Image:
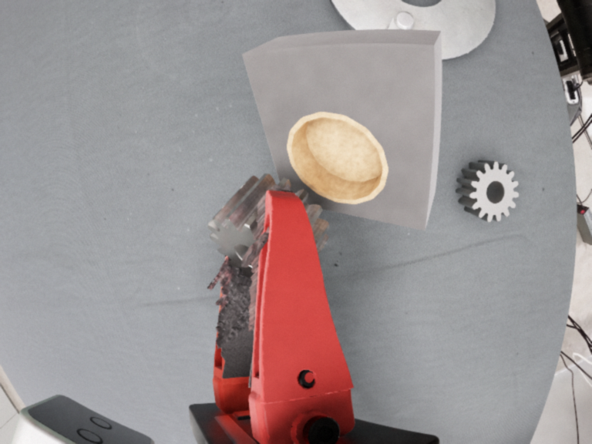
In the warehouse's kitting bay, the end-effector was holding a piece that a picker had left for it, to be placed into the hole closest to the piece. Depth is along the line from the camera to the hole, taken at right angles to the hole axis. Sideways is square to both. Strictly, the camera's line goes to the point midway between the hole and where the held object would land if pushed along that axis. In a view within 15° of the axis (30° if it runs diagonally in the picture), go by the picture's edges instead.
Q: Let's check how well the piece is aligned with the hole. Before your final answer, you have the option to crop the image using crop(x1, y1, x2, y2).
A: crop(180, 60, 400, 280)
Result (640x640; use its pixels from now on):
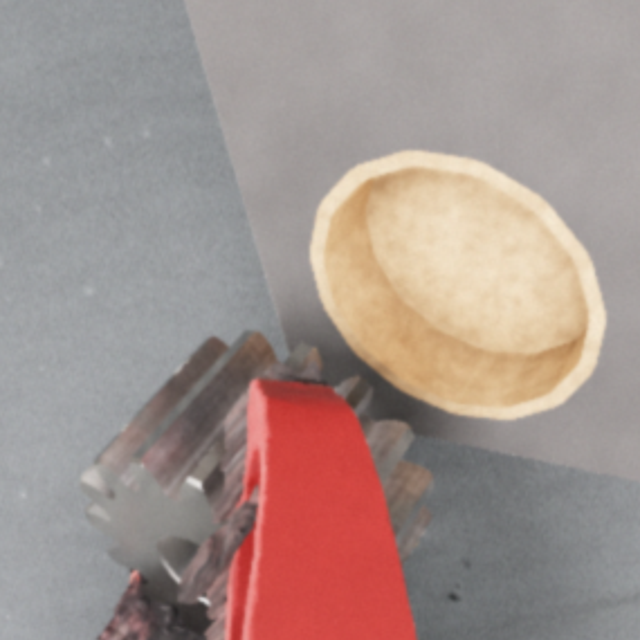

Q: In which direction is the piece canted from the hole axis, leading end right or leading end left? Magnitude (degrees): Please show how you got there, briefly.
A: Leading end at [304, 446]
10 mm back along its center line: [267, 494]
If it were straight, that would be at [268, 493]
The difference has a component of 0.5 px left
At about 7.18 px/mm, that's 0.5 / 7.18 = 0.1 mm
Its rear end leans asin(0.1 / 10) = 1° that way, so its leading end points right
=> 1 deg right

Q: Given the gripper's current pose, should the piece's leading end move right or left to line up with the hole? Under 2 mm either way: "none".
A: Right

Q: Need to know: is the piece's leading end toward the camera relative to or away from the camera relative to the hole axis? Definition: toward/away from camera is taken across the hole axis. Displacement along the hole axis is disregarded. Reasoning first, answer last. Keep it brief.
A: Leading end at [304, 446], hole at [450, 296]
Gap along the axis ≈ 29.2 mm
Pushed straight in, it lands at [391, 330]
Its miss has a component of 62.9 px away from the camera
Scale that way ≈ 4.49 px/mm
Offset = 62.9 / 4.49 = 14.0 mm
=> Away

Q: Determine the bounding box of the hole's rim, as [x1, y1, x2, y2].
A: [325, 168, 588, 407]

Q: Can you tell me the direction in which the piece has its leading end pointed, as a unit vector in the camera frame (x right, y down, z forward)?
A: [0.49, -0.68, 0.54]

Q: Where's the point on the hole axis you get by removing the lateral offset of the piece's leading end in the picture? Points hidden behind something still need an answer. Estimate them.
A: [364, 416]
